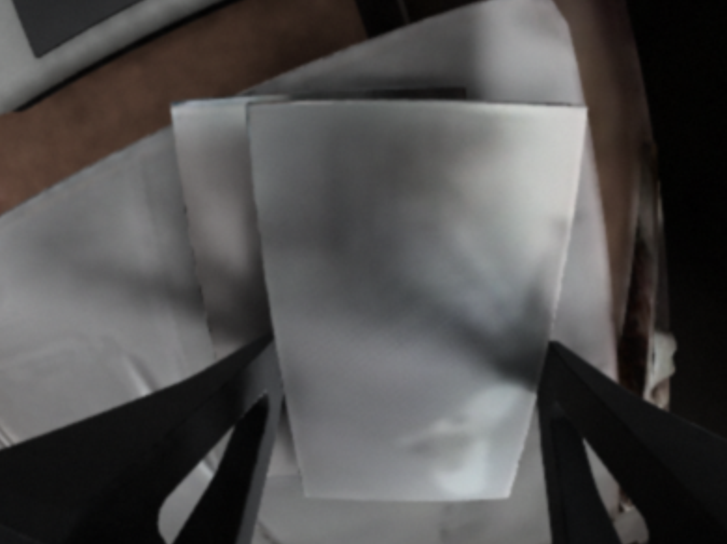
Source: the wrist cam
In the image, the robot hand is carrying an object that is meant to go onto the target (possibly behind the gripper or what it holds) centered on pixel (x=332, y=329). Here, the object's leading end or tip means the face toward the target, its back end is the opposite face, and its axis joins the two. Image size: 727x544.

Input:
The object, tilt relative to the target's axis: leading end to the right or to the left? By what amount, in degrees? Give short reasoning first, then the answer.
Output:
Leading end at [412, 354]
10 mm back along its center line: [413, 385]
If it were straight, that would be at [421, 384]
The difference has a component of 8.6 px to the left
At about 4.78 px/mm, that's 8.6 / 4.78 = 1.8 mm
Its back end leans asin(1.8 / 10) = 10° that way, so its leading end points to the right
Answer: Right, 10°

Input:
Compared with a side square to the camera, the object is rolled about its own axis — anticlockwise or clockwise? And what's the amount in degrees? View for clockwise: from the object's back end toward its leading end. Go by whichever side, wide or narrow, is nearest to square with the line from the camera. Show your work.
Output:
Across its leading end, its midline runs from [279, 350] to [543, 351]
Square to the camera, that would run from [280, 355] to [544, 347]
So it's rolled about 2° clockwise
Answer: Clockwise, 2°

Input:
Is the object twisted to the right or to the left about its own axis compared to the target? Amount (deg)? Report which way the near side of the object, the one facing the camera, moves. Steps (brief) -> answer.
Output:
Across its leading end, its midline runs from [279, 350] to [543, 351]
Matched to the target, that would run from [279, 350] to [543, 351]
So it's rolled about 0°
Answer: 0°

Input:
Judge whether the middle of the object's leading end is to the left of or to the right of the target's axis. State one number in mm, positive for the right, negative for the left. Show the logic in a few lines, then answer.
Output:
Leading end at [412, 354], target at [332, 329]
Gap along the axis ≈ 13.1 mm
Pushed straight on, it lands at [401, 320]
Its miss has a component of 69.9 px to the right
Scale that way ≈ 4.11 px/mm
Offset = 69.9 / 4.11 = 17.0 mm
Answer: 17.0

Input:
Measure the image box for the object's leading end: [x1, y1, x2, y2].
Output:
[248, 102, 582, 490]

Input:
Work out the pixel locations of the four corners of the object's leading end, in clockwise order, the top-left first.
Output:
[248, 102], [582, 104], [507, 490], [305, 489]

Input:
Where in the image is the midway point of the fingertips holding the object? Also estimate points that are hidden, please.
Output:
[412, 360]

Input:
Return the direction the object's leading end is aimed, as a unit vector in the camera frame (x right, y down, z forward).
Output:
[0.03, -0.41, 0.91]

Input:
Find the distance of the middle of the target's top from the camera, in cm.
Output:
12.5 cm

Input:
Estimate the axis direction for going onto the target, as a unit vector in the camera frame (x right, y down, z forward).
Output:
[-0.15, -0.38, 0.91]
